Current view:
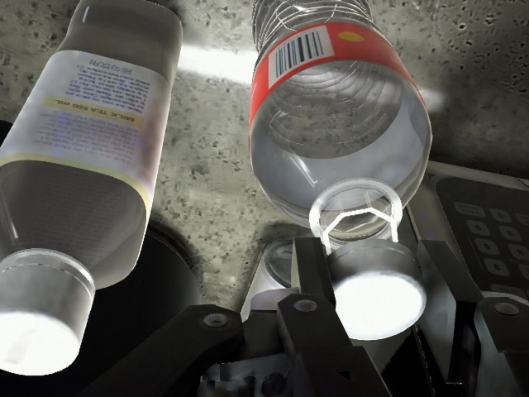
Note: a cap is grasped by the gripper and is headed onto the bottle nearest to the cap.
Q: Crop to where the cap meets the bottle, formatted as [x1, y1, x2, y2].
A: [270, 180, 450, 360]
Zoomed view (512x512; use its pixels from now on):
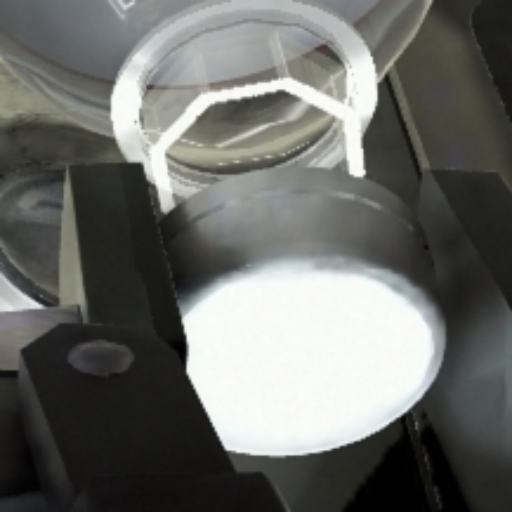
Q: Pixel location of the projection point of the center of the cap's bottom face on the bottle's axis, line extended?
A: (288, 287)
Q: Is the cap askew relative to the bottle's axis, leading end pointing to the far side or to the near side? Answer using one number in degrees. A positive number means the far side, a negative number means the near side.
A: 1
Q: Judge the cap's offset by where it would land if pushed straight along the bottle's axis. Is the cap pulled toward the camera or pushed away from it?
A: pulled
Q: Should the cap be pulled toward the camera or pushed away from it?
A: pushed
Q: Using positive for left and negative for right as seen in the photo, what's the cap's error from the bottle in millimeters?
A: +0.6 mm
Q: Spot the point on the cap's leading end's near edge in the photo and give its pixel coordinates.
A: (252, 166)
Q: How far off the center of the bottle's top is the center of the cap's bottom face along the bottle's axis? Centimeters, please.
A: 1.78 cm
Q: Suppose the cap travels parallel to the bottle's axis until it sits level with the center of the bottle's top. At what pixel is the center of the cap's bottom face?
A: (249, 150)
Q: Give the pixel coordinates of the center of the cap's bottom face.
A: (278, 273)
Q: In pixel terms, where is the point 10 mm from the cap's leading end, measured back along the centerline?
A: (294, 352)
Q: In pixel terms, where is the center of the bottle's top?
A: (258, 164)
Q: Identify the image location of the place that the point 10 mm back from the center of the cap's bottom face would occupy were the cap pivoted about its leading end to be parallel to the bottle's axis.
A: (297, 352)
